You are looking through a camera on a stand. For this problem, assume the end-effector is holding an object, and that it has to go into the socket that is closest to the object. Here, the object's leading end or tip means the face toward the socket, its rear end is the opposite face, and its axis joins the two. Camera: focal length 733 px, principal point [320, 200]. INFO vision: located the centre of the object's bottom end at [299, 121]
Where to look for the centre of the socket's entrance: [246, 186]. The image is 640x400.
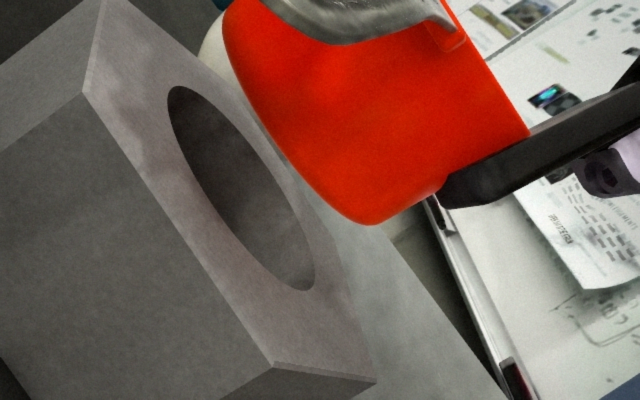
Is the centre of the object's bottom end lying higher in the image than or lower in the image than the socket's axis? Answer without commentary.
higher

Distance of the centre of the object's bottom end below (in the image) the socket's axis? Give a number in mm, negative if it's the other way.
-5

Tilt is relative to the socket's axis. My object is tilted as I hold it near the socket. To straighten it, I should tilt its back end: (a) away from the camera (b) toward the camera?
a

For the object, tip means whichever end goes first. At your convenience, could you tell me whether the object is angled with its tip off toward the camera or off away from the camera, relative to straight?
Away

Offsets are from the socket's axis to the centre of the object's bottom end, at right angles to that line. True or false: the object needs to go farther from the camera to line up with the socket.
True

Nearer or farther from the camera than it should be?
nearer
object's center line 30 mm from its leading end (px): [428, 31]
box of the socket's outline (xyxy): [167, 85, 315, 290]
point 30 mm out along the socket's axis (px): [357, 111]
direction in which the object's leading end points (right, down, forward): [-0.81, 0.53, 0.27]
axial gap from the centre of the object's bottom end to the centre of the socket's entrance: 21 mm
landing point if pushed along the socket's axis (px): [214, 179]
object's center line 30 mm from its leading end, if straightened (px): [429, 32]
